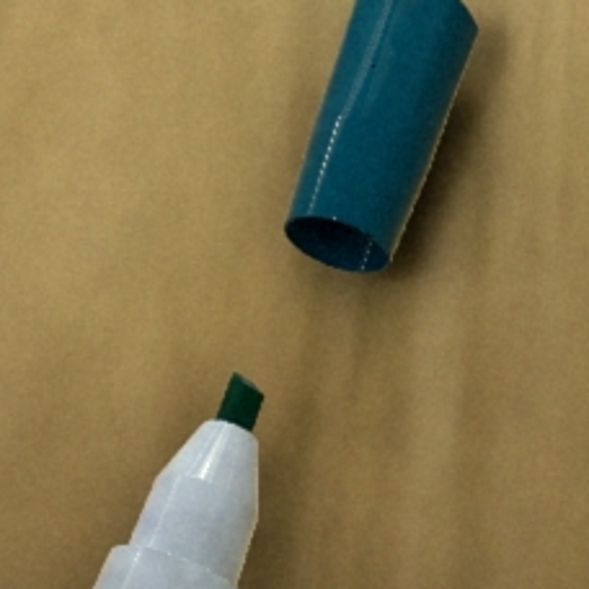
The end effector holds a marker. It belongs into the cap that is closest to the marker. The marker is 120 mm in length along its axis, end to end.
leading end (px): (248, 374)
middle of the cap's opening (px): (336, 244)
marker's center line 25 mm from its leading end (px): (173, 580)
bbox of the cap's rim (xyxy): [286, 216, 387, 271]
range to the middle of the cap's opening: 21.7 cm
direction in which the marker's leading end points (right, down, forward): [0.33, -0.80, 0.50]
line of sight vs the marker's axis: 70°
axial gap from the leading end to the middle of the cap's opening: 21.3 mm
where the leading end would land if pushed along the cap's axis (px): (306, 217)
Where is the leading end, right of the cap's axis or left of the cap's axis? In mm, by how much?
left, 4.6 mm
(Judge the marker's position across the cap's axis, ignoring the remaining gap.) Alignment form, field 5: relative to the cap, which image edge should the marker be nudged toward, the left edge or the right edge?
Right edge
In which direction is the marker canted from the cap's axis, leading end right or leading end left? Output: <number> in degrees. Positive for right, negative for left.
0
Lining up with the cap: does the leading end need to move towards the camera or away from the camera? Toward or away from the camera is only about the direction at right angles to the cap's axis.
away
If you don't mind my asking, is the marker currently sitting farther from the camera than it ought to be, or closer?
closer
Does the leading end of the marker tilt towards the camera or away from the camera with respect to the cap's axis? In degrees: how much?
away, 1°
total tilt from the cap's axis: 1°
